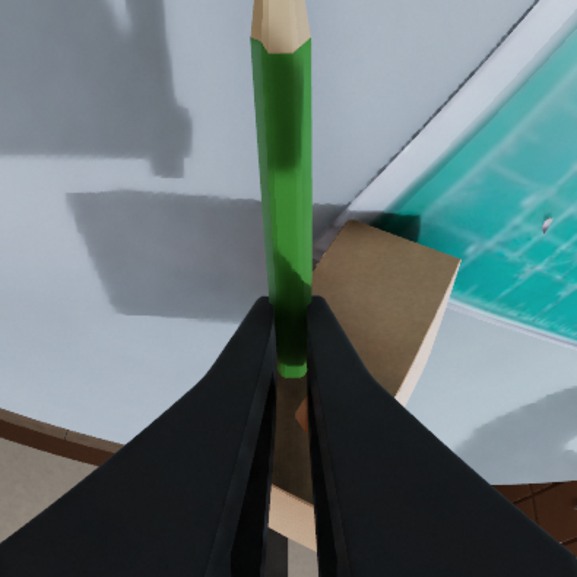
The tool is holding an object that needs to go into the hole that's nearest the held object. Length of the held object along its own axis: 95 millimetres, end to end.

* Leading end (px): (292,364)
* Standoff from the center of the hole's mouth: 9.1 mm
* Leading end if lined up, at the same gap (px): (321,398)
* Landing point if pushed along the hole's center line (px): (293,382)
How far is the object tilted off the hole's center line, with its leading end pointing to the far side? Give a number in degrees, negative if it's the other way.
-4.2
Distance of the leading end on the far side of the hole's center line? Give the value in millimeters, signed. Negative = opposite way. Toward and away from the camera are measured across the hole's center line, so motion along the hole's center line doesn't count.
8.2
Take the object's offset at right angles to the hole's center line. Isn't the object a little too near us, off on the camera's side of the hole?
No
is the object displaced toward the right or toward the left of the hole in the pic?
toward the left
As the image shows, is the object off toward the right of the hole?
No
